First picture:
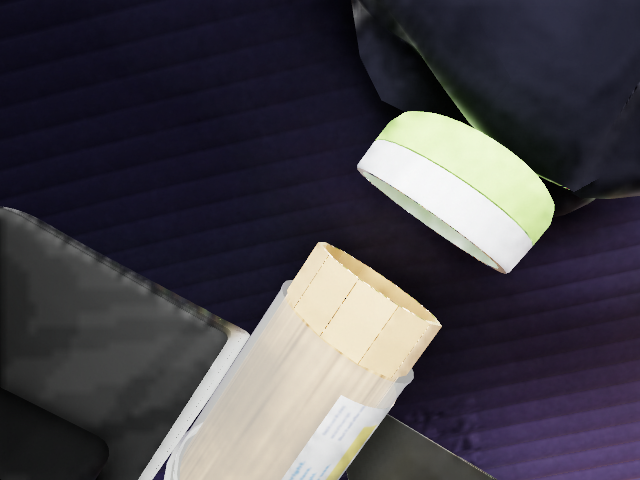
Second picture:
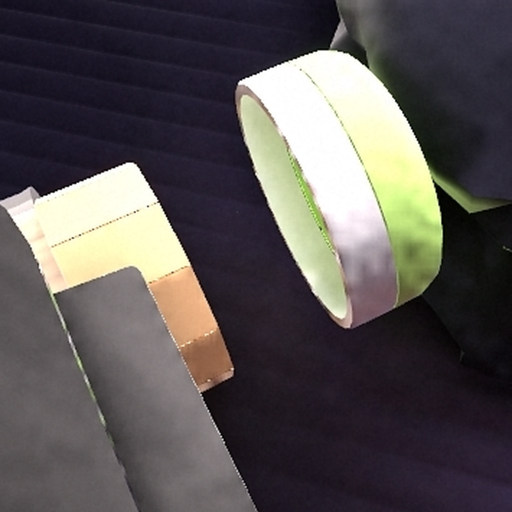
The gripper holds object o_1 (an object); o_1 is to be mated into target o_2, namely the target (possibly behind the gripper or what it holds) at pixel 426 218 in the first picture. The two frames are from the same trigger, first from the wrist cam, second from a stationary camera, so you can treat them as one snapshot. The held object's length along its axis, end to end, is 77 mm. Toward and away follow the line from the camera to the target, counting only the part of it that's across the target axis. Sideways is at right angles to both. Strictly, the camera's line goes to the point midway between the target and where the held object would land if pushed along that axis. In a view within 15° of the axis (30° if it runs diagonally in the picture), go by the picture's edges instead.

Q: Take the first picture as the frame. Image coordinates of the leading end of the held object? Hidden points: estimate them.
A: (377, 280)

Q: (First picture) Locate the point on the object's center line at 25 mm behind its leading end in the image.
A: (328, 352)

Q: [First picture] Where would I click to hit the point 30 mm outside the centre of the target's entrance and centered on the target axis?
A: (356, 306)

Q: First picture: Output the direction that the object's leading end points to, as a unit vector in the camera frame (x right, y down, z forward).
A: [0.54, -0.83, -0.11]

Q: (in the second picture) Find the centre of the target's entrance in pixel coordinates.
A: (291, 210)

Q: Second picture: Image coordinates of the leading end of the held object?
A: (182, 271)

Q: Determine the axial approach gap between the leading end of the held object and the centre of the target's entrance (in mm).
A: 20.9

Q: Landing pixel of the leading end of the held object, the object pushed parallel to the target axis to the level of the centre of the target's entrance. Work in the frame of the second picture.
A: (294, 220)

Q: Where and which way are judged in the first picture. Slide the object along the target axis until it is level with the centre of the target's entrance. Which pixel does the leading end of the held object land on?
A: (426, 219)

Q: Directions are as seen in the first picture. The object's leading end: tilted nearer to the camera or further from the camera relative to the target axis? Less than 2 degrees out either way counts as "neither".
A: further

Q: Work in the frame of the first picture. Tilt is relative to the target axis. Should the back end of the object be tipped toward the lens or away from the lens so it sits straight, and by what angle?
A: Away from the lens, 3°

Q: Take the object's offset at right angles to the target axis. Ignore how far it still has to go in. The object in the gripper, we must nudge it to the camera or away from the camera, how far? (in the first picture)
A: To the camera, 2.1 mm.

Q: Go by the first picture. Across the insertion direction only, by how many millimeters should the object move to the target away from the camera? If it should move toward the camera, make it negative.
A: -2.1 mm

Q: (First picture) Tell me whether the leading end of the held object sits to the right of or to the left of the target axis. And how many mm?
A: 0.2 mm right
